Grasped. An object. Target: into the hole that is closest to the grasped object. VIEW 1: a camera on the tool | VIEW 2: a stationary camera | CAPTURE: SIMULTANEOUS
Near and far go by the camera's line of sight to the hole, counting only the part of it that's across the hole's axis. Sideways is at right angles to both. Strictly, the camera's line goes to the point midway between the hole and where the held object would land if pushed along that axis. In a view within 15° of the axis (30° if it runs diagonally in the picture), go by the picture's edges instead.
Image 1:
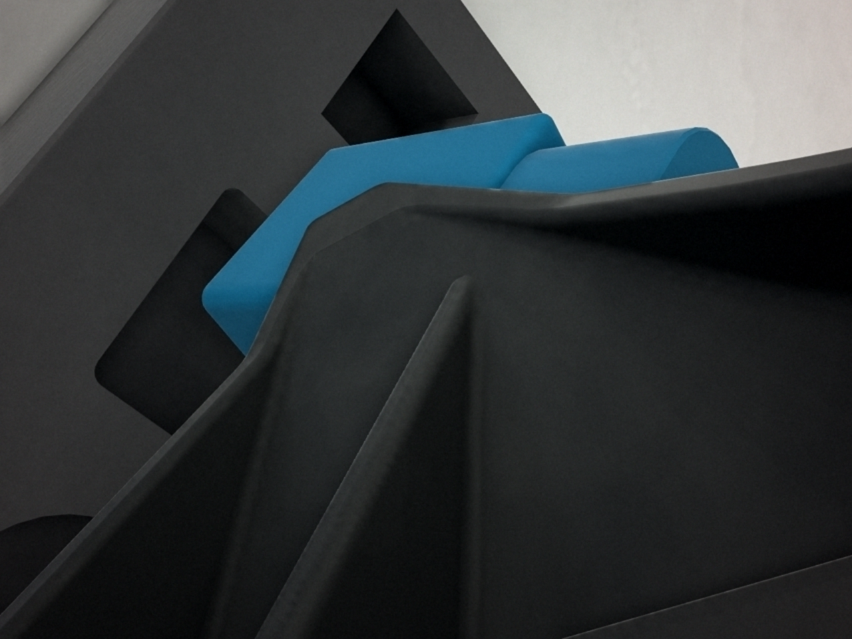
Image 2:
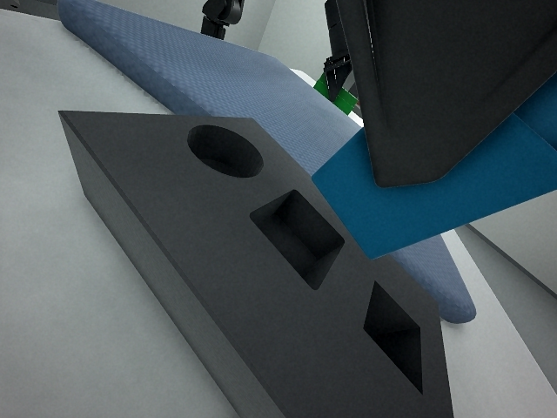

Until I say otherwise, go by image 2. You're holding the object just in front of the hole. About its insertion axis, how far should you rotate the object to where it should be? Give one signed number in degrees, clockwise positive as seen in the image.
-9°
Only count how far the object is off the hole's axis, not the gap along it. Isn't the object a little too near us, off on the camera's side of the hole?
No
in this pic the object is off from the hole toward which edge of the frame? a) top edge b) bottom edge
b
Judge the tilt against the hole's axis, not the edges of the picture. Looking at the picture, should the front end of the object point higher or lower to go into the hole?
lower
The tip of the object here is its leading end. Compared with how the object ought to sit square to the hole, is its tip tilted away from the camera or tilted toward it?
Away from the camera
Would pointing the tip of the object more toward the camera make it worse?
No
